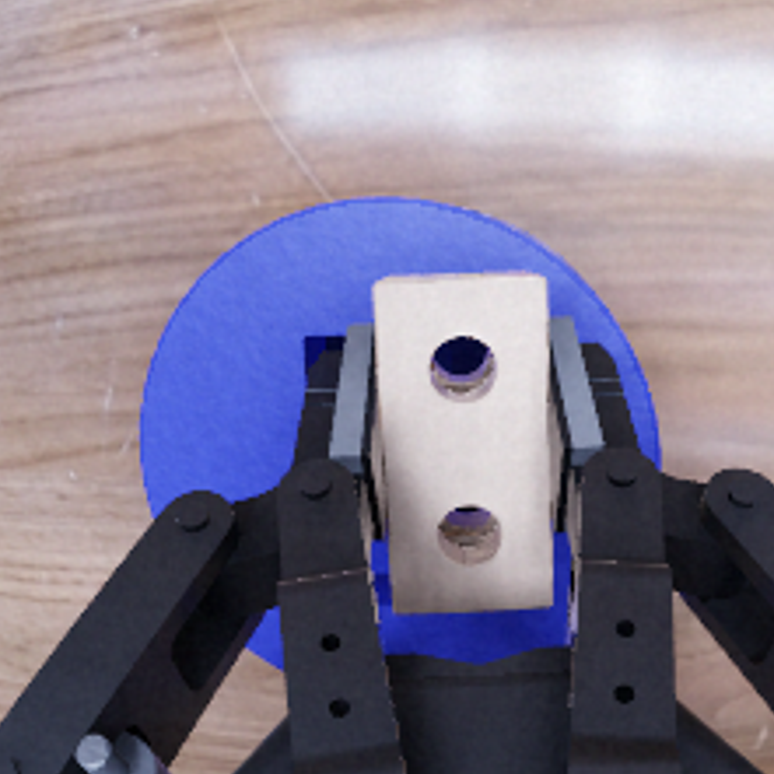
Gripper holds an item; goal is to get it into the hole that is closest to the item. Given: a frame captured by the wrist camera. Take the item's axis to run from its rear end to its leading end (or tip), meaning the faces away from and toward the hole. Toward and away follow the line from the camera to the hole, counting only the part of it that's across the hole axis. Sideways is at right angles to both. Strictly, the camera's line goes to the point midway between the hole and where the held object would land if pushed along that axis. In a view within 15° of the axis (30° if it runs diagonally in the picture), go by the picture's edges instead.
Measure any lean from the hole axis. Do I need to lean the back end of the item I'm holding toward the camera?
No.
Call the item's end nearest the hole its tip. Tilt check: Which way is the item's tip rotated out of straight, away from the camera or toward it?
The tip is rotated 5° away from the camera.
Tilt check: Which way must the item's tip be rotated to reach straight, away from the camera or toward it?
The tip must be rotated 5° toward the camera.
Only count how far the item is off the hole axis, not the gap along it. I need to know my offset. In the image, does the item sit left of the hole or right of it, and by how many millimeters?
Right of it, 9 mm
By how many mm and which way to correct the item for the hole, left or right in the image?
9 mm left
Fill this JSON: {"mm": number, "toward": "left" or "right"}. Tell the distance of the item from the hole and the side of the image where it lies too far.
{"mm": 9, "toward": "right"}
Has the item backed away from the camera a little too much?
No
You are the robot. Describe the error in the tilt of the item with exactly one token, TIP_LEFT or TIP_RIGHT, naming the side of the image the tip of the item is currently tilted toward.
TIP_LEFT
